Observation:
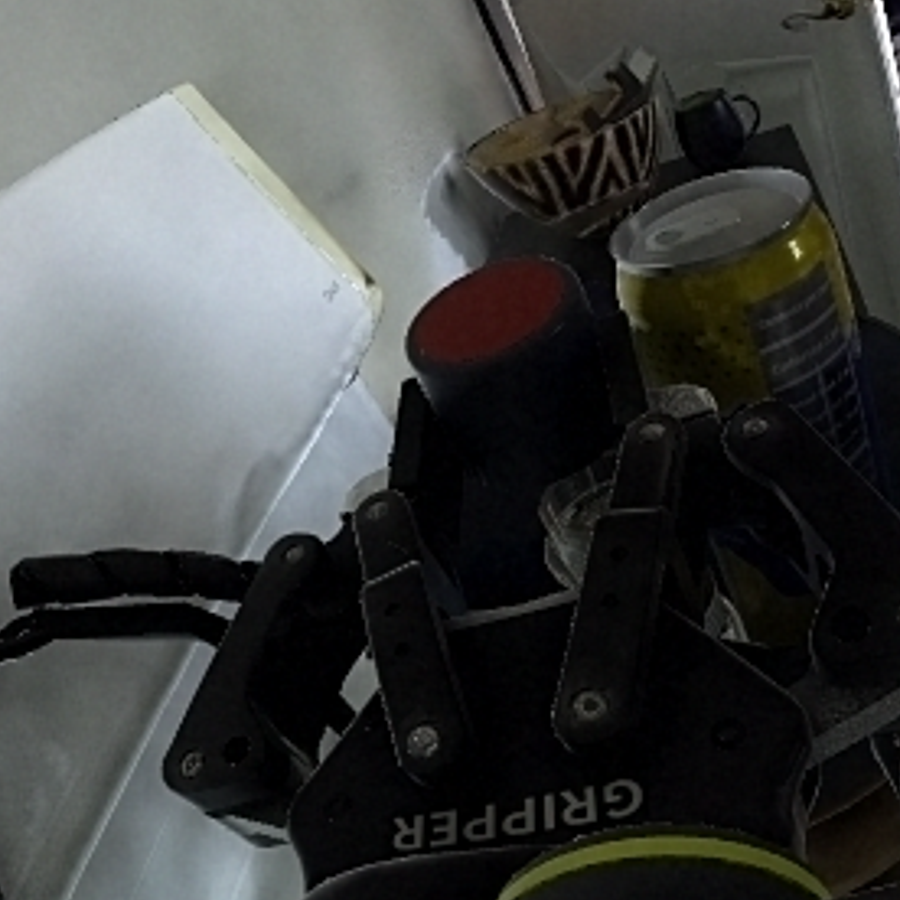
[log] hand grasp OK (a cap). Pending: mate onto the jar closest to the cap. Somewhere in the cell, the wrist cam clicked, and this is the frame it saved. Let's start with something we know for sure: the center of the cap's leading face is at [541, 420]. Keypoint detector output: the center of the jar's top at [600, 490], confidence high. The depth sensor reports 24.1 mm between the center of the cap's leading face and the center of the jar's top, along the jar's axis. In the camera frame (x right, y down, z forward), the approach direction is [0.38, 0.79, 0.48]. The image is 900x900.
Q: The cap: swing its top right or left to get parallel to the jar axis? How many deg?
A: 0°
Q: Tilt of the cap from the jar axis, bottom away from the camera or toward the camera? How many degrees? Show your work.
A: If it were straight, the cap would be seen about 60° from end-on
It's seen about 52° from end-on
Its top leans 60 - 52 = 8° toward the camera, so its bottom points away from the camera
So: away, 8°
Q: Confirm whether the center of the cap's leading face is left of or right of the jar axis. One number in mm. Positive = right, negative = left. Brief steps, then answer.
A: Bottom at [541, 420], jar at [600, 490]
Gap along the axis ≈ 24.1 mm
Pushed straight on, it lands at [577, 496]
Its miss has a component of 23.6 px left
Scale that way ≈ 4.03 px/mm
Offset = 23.6 / 4.03 = 5.9 mm
So: -5.9
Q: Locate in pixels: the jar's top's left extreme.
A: [539, 519]
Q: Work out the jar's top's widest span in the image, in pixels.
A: 134 px
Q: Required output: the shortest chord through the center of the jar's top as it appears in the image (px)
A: 77 px
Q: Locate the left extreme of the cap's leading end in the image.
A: [456, 460]
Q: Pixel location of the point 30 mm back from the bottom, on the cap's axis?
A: [494, 322]
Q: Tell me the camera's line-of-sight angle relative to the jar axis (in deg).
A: 54°
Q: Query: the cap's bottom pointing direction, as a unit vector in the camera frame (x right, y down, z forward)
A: [0.35, 0.71, 0.61]
